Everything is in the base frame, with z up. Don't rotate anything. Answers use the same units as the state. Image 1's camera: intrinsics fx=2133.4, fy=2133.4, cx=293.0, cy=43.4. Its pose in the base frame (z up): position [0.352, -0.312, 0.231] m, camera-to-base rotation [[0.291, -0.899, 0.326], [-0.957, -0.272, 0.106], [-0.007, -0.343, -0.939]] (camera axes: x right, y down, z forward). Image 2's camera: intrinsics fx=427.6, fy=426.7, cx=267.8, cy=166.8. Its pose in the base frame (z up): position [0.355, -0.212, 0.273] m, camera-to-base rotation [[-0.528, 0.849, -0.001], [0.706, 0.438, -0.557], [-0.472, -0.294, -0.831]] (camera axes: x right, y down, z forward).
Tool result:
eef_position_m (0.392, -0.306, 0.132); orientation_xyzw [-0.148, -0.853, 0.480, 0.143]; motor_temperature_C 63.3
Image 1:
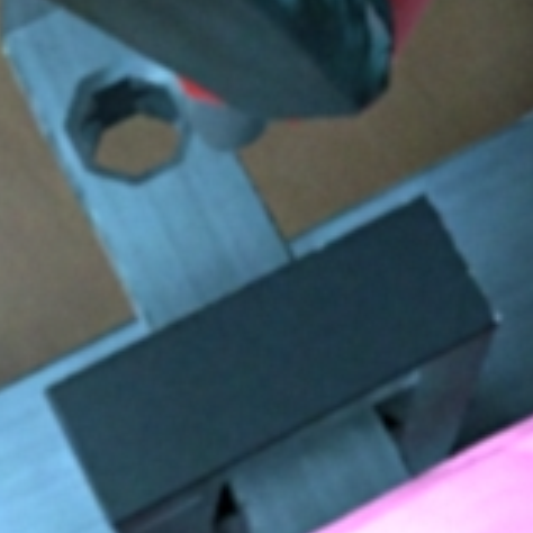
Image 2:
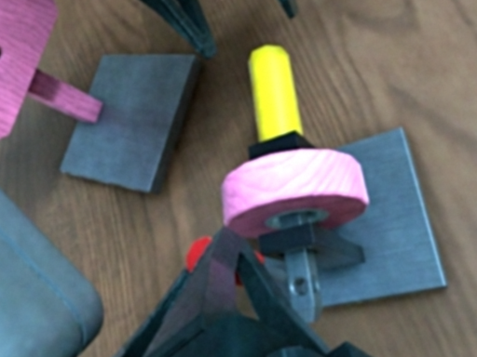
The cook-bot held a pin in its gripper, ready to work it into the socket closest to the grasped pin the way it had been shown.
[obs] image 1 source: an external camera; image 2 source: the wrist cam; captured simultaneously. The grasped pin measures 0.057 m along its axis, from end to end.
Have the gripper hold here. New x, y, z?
(0.392, -0.306, 0.132)

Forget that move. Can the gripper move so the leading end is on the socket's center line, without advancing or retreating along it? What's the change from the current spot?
(0.000, 0.007, 0.000)
